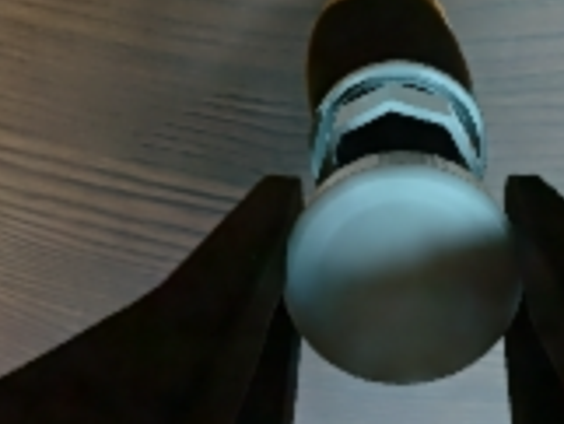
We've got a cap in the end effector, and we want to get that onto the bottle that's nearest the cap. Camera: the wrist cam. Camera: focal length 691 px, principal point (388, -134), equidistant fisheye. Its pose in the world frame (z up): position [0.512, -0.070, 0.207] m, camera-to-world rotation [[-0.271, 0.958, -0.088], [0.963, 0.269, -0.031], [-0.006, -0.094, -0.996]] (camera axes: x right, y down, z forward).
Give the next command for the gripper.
Swing the cap's tail end 14 degrees farther from the camera, pivoting on its leading end. Move the cap 8 mm closer to the camera. Then push it straight on.
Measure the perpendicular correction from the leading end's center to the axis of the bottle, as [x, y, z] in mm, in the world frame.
[-8.1, -2.7, 0.0]
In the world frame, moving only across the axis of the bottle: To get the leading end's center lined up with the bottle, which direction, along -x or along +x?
-x
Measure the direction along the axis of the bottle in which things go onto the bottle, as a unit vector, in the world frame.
[0.00, 0.00, -1.00]
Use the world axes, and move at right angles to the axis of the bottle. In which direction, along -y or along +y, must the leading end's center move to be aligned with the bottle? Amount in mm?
3 mm -y
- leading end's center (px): (401, 253)
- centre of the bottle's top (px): (398, 178)
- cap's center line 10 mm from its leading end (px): (402, 270)
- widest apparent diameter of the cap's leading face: 214 px
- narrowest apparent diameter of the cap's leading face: 197 px
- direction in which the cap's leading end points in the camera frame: [0.01, 0.33, 0.94]
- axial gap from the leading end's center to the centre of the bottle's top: 8 mm
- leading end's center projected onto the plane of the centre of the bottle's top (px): (401, 229)
